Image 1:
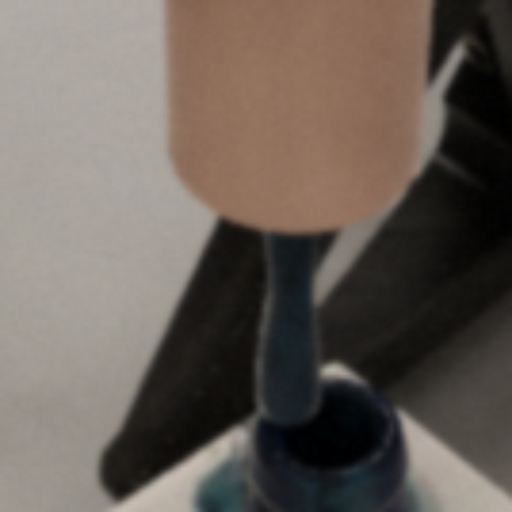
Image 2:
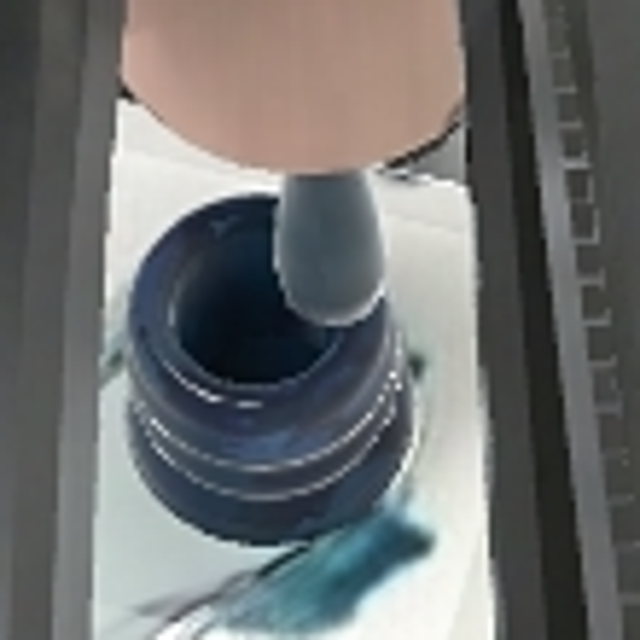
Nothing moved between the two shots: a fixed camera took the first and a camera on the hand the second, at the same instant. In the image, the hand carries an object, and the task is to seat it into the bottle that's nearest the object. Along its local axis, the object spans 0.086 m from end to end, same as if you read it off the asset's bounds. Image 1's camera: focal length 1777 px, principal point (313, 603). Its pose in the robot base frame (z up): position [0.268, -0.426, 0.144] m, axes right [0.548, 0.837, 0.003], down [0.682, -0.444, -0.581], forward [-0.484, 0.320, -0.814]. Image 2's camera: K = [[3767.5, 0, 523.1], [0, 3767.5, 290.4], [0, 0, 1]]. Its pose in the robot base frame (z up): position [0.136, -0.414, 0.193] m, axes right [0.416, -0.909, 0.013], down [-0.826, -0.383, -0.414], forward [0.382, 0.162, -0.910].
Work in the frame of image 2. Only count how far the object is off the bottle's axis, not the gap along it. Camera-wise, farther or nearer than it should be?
Nearer
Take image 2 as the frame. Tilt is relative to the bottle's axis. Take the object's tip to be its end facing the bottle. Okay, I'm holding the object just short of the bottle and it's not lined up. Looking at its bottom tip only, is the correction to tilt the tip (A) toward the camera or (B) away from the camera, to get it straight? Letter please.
B
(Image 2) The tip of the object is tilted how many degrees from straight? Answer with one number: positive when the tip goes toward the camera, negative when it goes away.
+2°
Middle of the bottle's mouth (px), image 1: (328, 426)
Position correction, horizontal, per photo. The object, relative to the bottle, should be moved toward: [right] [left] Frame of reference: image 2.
Left
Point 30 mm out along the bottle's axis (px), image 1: (333, 108)
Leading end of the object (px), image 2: (333, 291)
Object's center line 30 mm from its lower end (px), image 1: (296, 82)
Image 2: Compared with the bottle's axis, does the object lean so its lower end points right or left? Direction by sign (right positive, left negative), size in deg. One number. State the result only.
0
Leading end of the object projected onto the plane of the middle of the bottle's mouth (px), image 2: (336, 329)
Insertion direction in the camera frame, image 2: [-0.01, 0.41, 0.91]
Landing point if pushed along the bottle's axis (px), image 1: (288, 449)
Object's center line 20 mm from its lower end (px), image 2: (316, 59)
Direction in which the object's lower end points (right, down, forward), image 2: [-0.01, 0.44, 0.90]
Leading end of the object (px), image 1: (287, 412)
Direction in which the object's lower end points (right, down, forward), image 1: [-0.03, 0.57, 0.82]
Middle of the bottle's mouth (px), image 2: (256, 301)
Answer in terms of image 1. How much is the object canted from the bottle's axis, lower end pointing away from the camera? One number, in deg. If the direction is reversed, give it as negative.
1
